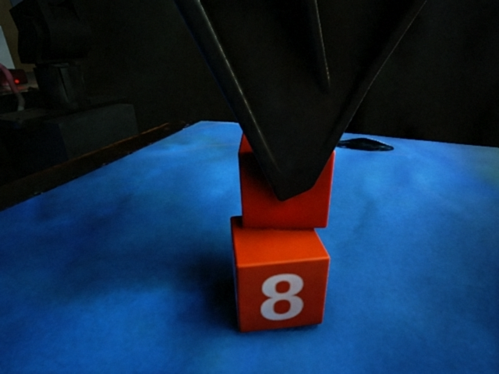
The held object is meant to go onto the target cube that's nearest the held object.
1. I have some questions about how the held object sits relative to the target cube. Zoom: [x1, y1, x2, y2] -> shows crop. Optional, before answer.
[230, 150, 400, 320]
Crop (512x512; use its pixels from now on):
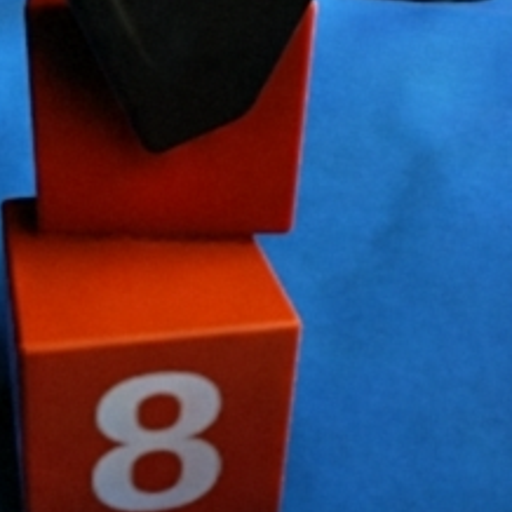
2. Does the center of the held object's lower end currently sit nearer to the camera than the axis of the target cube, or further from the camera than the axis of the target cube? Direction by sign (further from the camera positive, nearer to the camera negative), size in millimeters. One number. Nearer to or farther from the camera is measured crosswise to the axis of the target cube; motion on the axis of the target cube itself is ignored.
17
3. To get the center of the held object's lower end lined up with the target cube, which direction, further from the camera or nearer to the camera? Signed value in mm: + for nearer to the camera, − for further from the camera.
17
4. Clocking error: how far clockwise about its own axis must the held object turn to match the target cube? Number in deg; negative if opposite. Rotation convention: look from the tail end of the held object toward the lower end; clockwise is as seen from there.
-10
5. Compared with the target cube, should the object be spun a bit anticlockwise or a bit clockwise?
anticlockwise
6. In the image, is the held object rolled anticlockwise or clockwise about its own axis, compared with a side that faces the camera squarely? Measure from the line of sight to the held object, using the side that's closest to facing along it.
Anticlockwise
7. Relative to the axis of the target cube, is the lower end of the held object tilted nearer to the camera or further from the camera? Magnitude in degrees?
5° further
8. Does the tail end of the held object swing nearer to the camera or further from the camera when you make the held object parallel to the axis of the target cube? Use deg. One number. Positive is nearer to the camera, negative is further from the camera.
-5
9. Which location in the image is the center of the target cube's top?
(135, 251)
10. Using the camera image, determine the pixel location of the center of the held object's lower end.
(159, 166)
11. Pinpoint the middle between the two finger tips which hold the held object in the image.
(166, 58)
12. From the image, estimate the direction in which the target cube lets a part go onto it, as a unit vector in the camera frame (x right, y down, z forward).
[0.02, 0.90, 0.44]
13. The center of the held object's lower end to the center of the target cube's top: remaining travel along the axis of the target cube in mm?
2 mm
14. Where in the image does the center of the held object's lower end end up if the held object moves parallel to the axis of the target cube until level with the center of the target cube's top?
(159, 179)
